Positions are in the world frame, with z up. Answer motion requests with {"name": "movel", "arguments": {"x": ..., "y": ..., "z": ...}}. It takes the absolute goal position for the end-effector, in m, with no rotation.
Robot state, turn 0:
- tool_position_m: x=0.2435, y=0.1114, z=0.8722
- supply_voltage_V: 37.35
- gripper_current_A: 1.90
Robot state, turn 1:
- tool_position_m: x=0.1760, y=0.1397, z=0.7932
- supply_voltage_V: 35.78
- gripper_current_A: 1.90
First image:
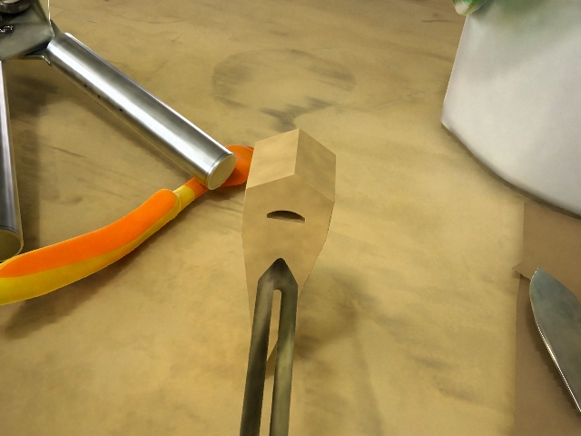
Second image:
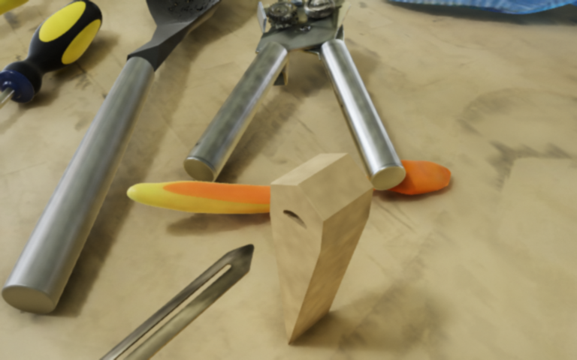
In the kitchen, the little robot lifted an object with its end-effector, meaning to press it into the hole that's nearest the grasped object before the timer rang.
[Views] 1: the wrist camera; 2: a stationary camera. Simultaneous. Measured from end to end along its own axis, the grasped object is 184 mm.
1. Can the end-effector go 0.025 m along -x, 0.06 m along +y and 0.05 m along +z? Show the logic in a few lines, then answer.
Now at x=0.1760, y=0.1397, z=0.7932
Move by x=-0.0250, y=0.0600, z=0.0500
x: 0.1760 - 0.0250 = 0.1510
y: 0.1397 + 0.0600 = 0.1997
z: 0.7932 + 0.0500 = 0.8432
Answer: {"name": "movel", "arguments": {"x": 0.1510, "y": 0.1997, "z": 0.8432}}
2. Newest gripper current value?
1.90 A
